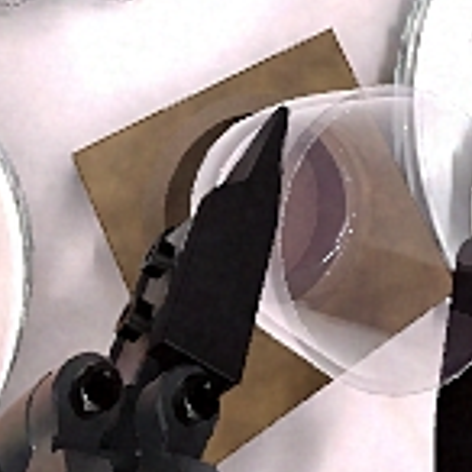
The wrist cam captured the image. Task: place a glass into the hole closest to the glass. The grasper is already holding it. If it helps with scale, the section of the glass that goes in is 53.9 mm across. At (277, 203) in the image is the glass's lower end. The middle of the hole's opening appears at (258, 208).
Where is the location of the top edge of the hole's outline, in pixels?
(260, 112)
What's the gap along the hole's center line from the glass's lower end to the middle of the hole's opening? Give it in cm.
Unclear when looking along the axis: about 1.40 to 3.70 cm. A side view would help.
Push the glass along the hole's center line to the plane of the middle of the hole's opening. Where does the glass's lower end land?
(260, 199)
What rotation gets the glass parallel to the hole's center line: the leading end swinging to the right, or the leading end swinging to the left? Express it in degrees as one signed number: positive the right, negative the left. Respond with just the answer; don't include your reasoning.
6
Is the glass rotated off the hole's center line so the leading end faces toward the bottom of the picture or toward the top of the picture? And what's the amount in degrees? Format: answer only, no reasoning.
1 deg up
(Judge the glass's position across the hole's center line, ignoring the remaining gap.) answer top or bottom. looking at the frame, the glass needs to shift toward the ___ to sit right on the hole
bottom
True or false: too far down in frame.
False
